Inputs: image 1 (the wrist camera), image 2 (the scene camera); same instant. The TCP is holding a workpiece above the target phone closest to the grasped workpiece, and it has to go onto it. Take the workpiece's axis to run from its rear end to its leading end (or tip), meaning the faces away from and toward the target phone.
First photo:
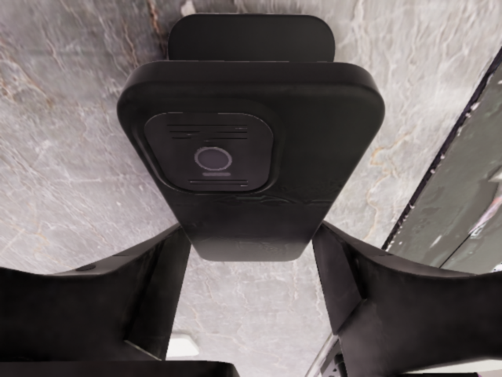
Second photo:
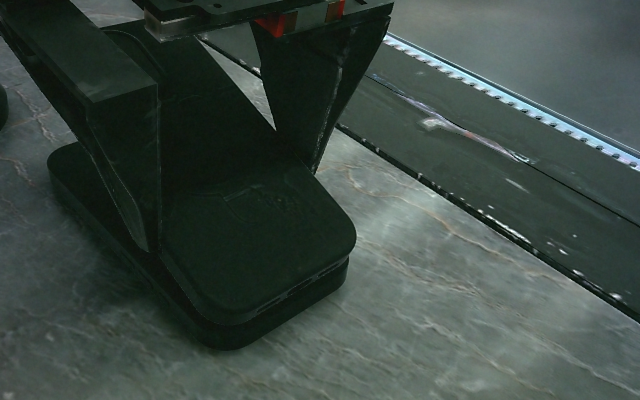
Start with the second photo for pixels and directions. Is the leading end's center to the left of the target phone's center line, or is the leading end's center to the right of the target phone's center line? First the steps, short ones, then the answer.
Leading end at [190, 157], target phone at [188, 199]
Gap along the axis ≈ 24.7 mm
Pushed straight on, it lands at [192, 203]
Its miss has a component of 3.5 px to the right
Scale that way ≈ 2.23 px/mm
Offset = 3.5 / 2.23 = 1.6 mm
=> right
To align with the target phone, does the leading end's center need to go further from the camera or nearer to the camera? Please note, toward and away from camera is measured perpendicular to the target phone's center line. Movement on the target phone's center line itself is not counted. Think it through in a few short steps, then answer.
The second photo: leading end at [190, 157], target phone at [188, 199]
The first photo: leading end at [250, 201], target phone at [250, 170]
Let g be the gap along the axis, d the offset away from the second photo's camera, and s the offset to the right in the second photo
s ≈ 1.6 mm
In the second photo it looks 18.0 mm out along the axis: 0.79 g + 0.61 d = 18.0
In the first photo it looks 16.4 mm out along the axis: 0.56 g - 0.7 d + 0.44 s = 16.4
Solving: g = 24.8 mm, d = -2.6 mm
=> further
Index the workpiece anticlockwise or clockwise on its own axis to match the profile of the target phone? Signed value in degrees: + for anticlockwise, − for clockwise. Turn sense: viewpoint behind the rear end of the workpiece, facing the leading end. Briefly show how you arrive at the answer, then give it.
Across its leading end, its midline runs from [109, 187] to [258, 132]
Matched to the target phone, that would run from [109, 187] to [258, 132]
So it's rolled about 0°
=> 0
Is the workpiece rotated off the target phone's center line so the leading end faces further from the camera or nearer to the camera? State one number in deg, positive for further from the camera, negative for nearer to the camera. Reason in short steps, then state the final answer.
Leading end at [190, 157]
10 mm back along its center line: [194, 142]
If it were straight, that would be at [189, 138]
The difference has a component of 3.5 px nearer to the camera
At about 1.26 px/mm, that's 3.5 / 1.26 = 2.8 mm
Its rear end leans asin(2.8 / 10) = 16° that way, so its leading end points further from the camera
=> 16
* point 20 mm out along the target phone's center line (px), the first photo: [250, 190]
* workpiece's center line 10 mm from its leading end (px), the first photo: [250, 218]
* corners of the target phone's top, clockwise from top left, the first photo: [162, 17], [340, 19], [295, 248], [204, 247]
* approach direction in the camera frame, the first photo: [0.00, -0.62, 0.78]
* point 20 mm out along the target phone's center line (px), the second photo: [187, 163]
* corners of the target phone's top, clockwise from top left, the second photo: [38, 151], [168, 111], [360, 254], [219, 338]
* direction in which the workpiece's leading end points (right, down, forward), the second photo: [-0.32, 0.59, 0.74]
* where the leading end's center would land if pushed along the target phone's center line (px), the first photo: [250, 174]
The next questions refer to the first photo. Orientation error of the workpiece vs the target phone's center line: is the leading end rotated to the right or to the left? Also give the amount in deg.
0 deg
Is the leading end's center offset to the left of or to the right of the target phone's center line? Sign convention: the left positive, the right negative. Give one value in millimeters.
0.1
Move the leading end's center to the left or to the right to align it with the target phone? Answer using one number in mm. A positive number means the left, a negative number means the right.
-0.1
